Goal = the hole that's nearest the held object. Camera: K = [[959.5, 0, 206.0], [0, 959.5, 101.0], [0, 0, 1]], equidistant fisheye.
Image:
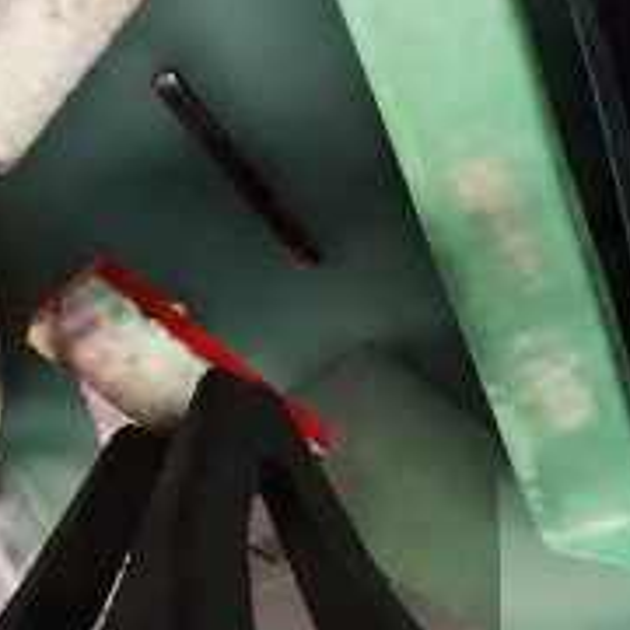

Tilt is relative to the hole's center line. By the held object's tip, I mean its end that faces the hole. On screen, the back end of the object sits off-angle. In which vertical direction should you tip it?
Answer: Down

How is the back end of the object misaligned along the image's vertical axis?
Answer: Tilted up

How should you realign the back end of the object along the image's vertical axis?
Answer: Tilt it down

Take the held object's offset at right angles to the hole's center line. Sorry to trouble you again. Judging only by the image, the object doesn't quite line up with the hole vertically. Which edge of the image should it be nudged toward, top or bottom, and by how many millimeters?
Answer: Bottom, 11 mm

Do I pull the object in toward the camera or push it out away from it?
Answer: Push it out away from the camera, 5 mm.

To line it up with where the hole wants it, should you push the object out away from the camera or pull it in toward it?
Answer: Push out
